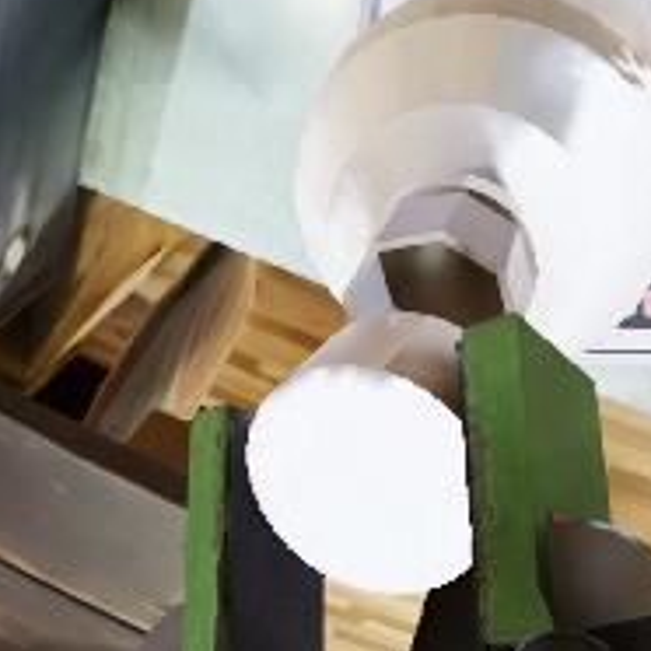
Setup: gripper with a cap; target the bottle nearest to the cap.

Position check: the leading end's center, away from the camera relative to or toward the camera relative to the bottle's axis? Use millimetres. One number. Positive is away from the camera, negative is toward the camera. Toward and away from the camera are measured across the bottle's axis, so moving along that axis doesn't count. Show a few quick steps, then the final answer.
Leading end at (414, 421), bottle at (430, 315)
Gap along the axis ≈ 15.2 mm
Pushed straight on, it lands at (434, 368)
Its miss has a component of 47.7 px away from the camera
Scale that way ≈ 5.72 px/mm
Offset = 47.7 / 5.72 = 8.3 mm
Answer: 8.3
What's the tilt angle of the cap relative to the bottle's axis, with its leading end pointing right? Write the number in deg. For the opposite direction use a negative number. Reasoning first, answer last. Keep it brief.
Leading end at (414, 421)
20 mm back along its center line: (360, 492)
If it were straight, that would be at (382, 507)
The difference has a component of 26.0 px left
At about 8.13 px/mm, that's 26.0 / 8.13 = 3.2 mm
Its tail end leans asin(3.2 / 20) = 9° that way, so its leading end points right
Answer: 9
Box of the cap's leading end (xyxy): [307, 311, 528, 521]
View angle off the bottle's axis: 29°
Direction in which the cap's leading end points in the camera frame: [0.36, -0.27, 0.89]
